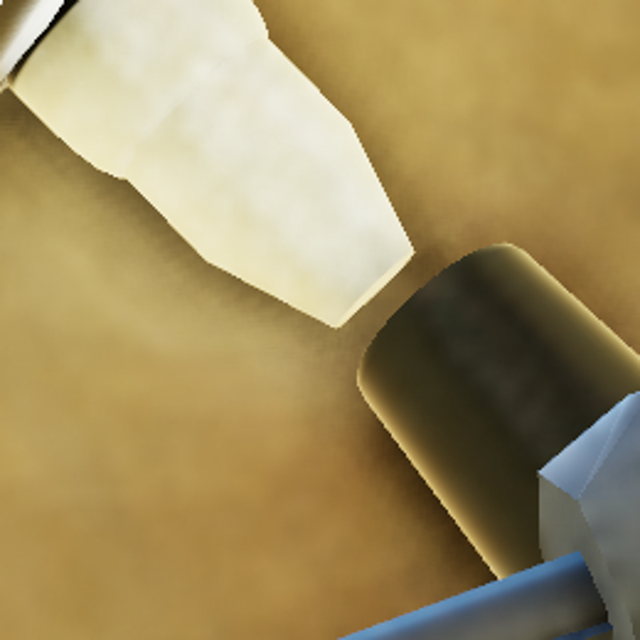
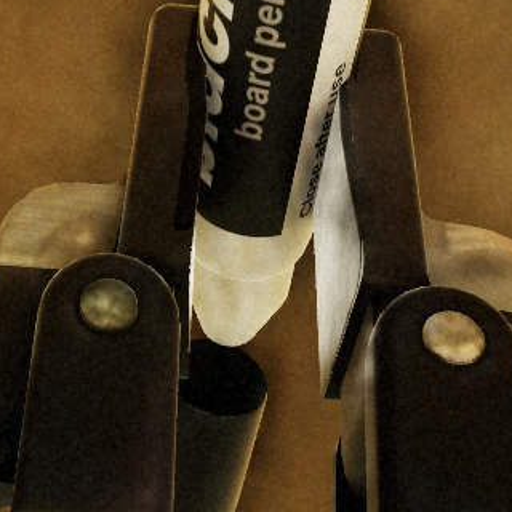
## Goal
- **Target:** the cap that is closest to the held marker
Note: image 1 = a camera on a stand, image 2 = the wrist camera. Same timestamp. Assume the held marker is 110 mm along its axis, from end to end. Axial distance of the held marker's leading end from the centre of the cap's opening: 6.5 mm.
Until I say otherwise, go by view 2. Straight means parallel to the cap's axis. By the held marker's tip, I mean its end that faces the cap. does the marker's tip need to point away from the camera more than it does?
no

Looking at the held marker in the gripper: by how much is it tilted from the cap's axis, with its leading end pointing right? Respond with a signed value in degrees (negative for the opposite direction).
+6

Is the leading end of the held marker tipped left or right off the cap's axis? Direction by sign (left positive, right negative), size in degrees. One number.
-6

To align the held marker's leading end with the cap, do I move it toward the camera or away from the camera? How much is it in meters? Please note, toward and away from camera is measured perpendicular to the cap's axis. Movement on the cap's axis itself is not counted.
0.0045 m toward
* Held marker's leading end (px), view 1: (374, 289)
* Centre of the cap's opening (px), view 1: (440, 320)
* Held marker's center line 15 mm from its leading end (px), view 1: (230, 142)
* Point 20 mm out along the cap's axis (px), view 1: (265, 125)
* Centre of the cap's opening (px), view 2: (216, 378)
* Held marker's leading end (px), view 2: (229, 322)
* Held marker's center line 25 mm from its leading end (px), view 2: (249, 203)
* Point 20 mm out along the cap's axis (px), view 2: (254, 271)
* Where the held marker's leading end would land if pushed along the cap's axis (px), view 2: (217, 355)
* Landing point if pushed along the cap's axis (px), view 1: (431, 353)

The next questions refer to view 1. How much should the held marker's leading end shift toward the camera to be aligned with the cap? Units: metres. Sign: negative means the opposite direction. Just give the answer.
+0.0041

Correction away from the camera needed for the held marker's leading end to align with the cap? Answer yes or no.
No

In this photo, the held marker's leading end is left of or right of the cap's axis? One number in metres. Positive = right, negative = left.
-0.0020
